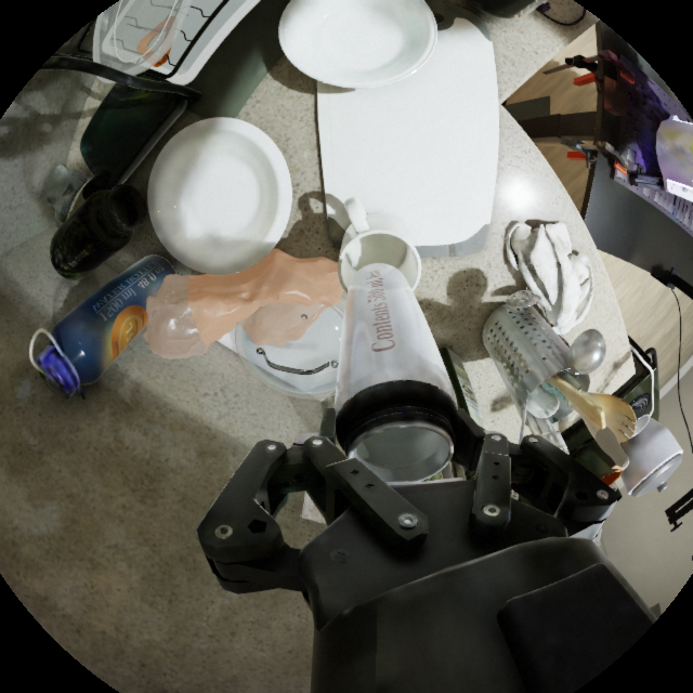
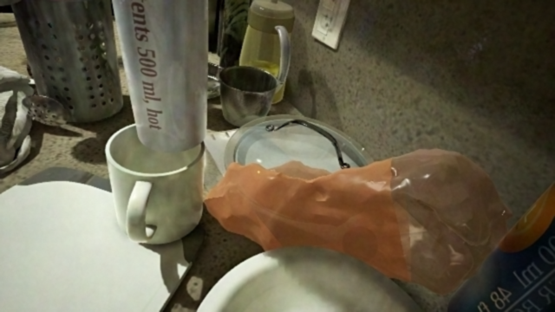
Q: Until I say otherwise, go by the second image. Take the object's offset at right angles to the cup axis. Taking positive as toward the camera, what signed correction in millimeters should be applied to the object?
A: +19.4 mm
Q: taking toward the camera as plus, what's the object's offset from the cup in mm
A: -19.4 mm
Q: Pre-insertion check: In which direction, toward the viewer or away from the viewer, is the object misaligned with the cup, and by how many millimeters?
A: Away from the viewer, 19.4 mm
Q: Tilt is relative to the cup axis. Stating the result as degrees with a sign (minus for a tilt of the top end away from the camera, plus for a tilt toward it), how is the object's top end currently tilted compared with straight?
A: +3°
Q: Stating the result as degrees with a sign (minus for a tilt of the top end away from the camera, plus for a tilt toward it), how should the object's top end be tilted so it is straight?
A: -3°
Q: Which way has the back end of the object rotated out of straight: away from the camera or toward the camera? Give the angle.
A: Toward the camera, 3°
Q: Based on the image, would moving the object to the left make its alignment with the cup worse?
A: No
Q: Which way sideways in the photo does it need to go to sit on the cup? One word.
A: left
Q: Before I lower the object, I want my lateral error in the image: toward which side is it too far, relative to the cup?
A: The right.
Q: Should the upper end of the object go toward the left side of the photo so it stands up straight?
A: No
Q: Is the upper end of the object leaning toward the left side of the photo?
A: Yes
